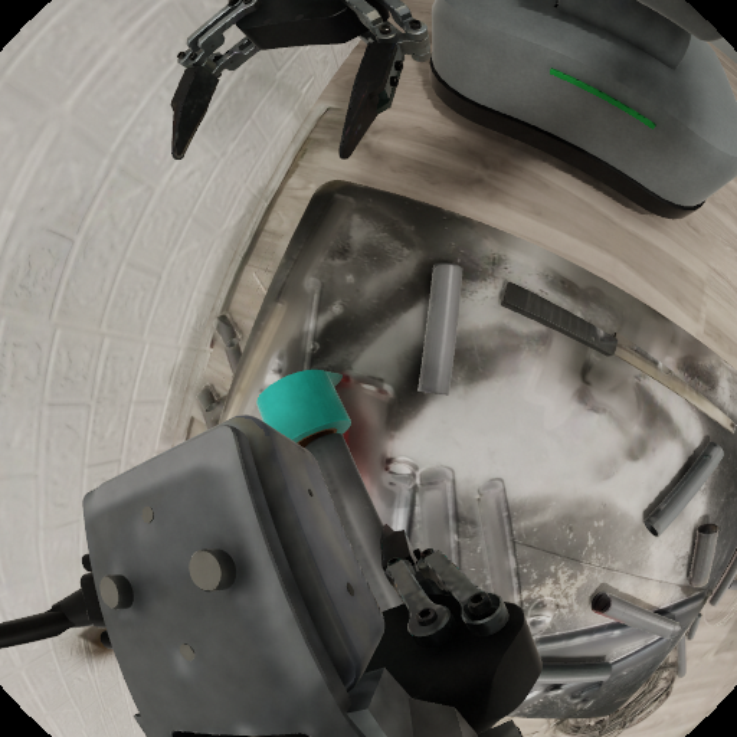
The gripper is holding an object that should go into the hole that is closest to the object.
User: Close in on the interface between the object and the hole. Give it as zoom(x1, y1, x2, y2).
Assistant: zoom(240, 390, 410, 560)
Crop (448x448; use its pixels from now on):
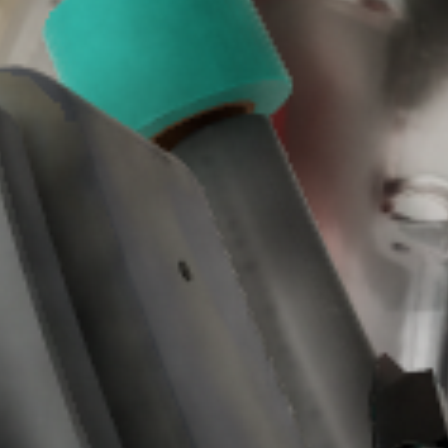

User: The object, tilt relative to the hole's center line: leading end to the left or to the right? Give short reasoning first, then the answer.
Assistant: Leading end at (220, 140)
50 mm back along its center line: (308, 346)
If it were straight, that would be at (320, 342)
The difference has a component of 12.2 px to the left
At about 4.73 px/mm, that's 12.2 / 4.73 = 2.6 mm
Its rear end leans asin(2.6 / 50) = 3° that way, so its leading end points to the right
Final answer: Right

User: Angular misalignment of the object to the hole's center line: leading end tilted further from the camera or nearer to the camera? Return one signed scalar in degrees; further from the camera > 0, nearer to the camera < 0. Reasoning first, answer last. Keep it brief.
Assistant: If it were straight, the object would be seen about 77° from end-on
It's seen about 71° from end-on
Its rear end leans 77 - 71 = 6° nearer to the camera, so its leading end points further from the camera
Final answer: 6

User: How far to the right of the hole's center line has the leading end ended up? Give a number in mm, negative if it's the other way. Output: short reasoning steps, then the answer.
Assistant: Leading end at (220, 140), hole at (196, 132)
Gap along the axis ≈ 4.1 mm
Pushed straight in, it lands at (213, 124)
Its miss has a component of 18.9 px to the right
Scale that way ≈ 4.42 px/mm
Offset = 18.9 / 4.42 = 4.3 mm
Final answer: 4.3

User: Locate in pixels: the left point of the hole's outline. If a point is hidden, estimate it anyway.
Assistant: (145, 154)

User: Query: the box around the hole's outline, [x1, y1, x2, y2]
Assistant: [144, 105, 246, 156]

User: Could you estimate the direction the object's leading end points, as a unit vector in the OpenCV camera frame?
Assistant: [-0.40, -0.79, 0.47]

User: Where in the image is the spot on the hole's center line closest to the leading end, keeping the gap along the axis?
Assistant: (203, 148)
